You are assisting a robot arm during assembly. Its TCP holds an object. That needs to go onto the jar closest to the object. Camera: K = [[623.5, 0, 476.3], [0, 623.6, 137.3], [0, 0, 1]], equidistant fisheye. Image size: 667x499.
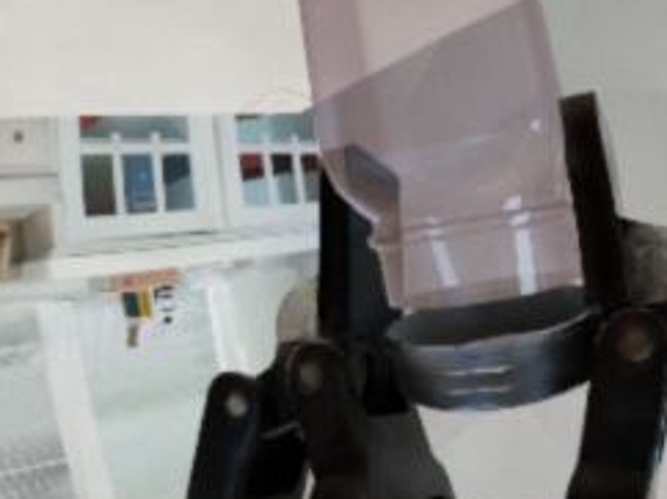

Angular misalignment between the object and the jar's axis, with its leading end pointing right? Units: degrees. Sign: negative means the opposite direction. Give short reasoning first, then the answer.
Leading end at (492, 312)
10 mm back along its center line: (501, 360)
If it were straight, that would be at (500, 361)
The difference has a component of 0.6 px right
At about 5.2 px/mm, that's 0.6 / 5.2 = 0.1 mm
Its rear end leans asin(0.1 / 10) = 1° that way, so its leading end points left
Final answer: -1

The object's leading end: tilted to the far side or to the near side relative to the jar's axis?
near side

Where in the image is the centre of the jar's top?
(487, 289)

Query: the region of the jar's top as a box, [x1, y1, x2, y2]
[389, 271, 584, 309]

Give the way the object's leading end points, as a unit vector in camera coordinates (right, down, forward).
[-0.17, -0.98, 0.05]

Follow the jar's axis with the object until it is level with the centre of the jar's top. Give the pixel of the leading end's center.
(488, 288)
